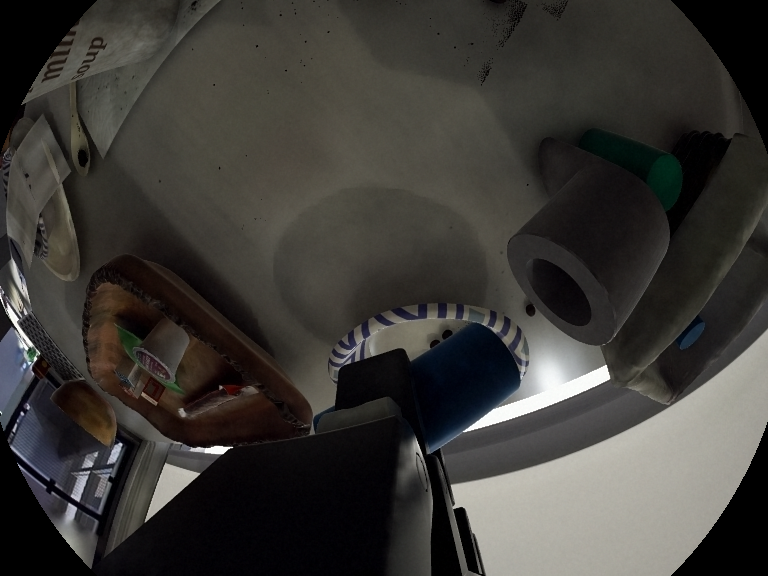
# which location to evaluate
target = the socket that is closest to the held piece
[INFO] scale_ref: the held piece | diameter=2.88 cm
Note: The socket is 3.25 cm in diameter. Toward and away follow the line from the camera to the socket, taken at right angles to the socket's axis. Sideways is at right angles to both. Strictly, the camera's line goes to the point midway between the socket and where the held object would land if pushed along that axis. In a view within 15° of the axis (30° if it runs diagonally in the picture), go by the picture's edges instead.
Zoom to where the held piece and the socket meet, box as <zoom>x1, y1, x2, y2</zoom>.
<zoom>340, 190, 590, 440</zoom>
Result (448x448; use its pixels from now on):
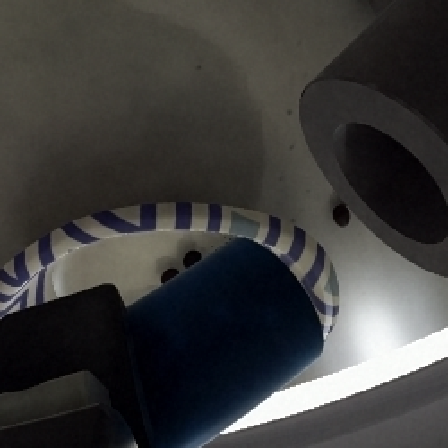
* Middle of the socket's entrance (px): (389, 185)
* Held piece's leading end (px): (273, 300)
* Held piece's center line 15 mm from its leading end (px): (211, 345)
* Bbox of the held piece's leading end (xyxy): [227, 235, 325, 360]
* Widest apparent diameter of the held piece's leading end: 147 px
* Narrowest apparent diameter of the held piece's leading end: 59 px
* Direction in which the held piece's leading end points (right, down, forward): [0.86, -0.47, 0.20]
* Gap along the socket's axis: 33.9 mm
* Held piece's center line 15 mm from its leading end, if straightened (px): (213, 352)
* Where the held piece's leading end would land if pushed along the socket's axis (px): (388, 183)

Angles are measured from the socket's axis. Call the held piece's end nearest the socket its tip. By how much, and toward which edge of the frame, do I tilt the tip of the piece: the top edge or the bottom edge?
5° toward the top edge

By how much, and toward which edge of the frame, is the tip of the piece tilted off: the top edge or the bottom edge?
5° toward the bottom edge

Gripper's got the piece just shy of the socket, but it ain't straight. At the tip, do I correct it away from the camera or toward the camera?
Toward
